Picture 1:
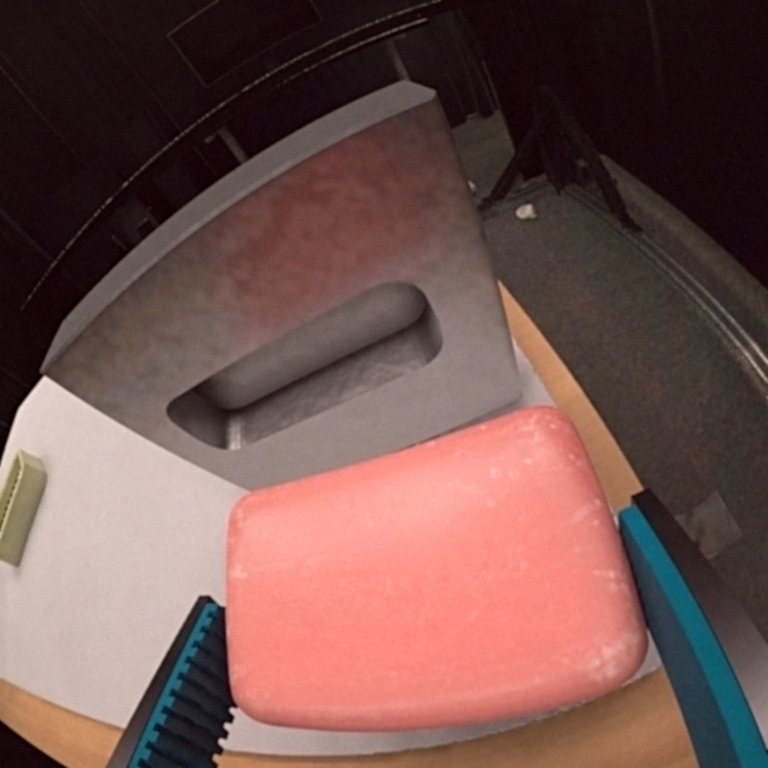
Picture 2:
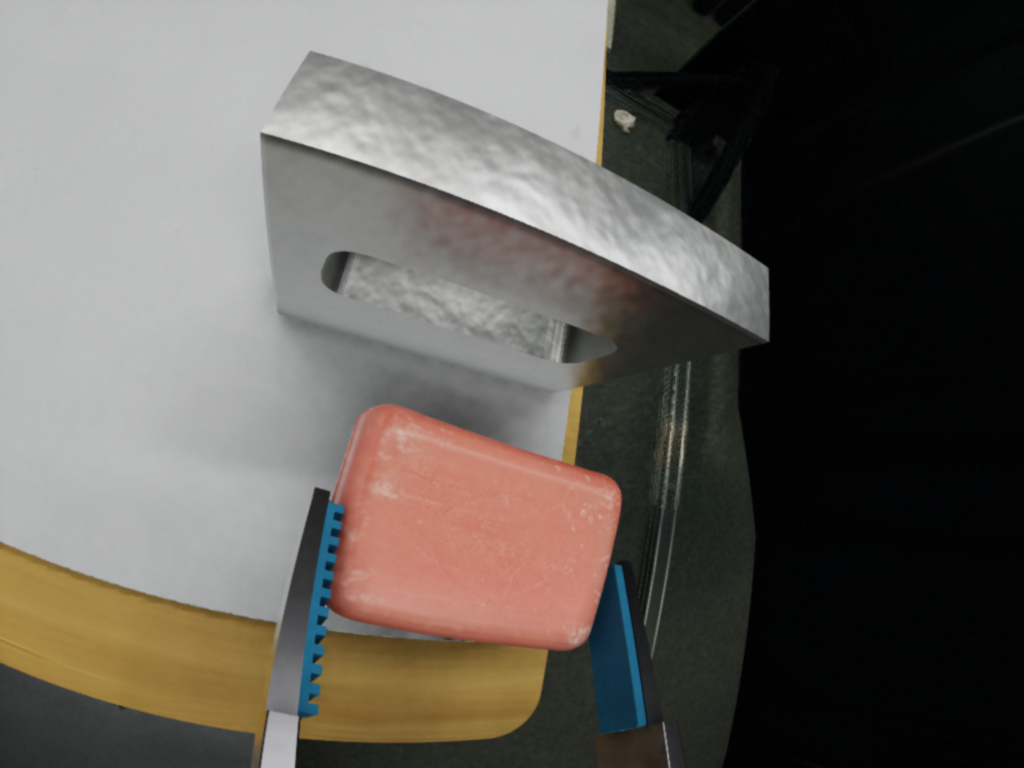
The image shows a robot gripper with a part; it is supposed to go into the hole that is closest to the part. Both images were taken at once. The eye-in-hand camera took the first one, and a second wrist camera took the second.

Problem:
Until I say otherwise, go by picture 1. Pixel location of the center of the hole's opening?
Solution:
(295, 382)

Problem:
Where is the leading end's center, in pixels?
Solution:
(390, 469)

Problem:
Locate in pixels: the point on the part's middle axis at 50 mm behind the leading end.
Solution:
(427, 701)

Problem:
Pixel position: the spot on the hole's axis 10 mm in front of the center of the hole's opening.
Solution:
(298, 412)

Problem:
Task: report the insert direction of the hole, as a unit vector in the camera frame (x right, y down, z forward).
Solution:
[-0.21, -0.76, 0.61]

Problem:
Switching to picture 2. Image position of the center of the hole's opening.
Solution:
(470, 315)

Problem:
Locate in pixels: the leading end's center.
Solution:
(499, 443)

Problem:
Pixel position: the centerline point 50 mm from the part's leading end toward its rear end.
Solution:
(455, 617)

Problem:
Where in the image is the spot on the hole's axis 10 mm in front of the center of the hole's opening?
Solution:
(462, 350)

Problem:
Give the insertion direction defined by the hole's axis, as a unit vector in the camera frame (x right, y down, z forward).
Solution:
[0.18, -0.96, 0.22]

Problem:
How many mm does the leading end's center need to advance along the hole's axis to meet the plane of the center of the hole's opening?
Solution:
31 mm

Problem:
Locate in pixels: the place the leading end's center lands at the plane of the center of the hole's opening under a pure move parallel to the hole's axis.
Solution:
(519, 340)

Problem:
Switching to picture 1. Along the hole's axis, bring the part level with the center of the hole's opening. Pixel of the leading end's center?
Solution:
(365, 367)

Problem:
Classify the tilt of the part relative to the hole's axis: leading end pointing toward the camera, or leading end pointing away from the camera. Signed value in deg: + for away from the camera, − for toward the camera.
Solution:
0

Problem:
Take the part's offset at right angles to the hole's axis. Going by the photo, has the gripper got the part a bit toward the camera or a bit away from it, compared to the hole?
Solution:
A bit toward the camera, 1 mm.

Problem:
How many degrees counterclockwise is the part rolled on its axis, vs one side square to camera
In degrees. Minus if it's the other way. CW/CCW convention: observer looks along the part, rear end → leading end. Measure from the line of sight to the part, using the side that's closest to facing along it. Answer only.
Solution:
18

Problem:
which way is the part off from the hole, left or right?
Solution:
right

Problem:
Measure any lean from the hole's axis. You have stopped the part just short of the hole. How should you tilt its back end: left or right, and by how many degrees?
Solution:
Right, 5°

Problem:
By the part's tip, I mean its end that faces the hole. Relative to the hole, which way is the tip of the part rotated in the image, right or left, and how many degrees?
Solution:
Right, 5 degrees

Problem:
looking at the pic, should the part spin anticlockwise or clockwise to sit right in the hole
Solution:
anticlockwise

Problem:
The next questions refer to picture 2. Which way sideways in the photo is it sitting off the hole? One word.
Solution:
right
